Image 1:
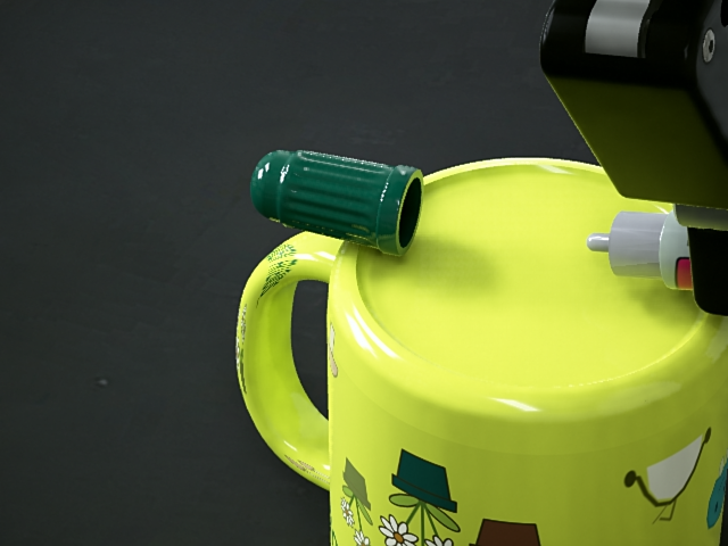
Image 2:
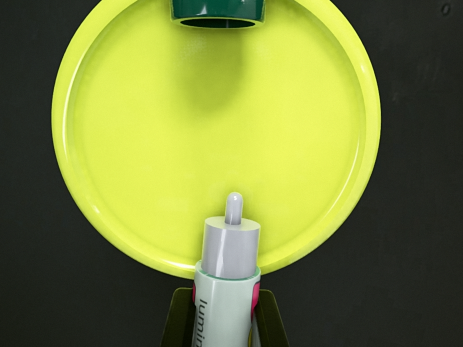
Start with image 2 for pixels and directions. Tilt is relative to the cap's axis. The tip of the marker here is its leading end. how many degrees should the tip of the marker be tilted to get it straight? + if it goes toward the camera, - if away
+14°
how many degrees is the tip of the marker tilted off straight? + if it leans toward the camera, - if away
-14°
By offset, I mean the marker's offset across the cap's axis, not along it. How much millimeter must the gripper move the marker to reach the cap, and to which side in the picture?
4.3 mm to the left
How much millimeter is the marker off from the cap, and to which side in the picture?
4.3 mm to the right
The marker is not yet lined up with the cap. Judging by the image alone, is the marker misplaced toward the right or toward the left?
Toward the right
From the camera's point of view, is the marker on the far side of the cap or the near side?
The far side
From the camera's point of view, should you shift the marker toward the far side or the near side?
The near side
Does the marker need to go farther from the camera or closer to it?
Closer to the camera, by 1.7 mm.
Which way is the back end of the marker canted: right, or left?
It's canted left.
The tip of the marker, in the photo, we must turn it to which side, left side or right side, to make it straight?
left
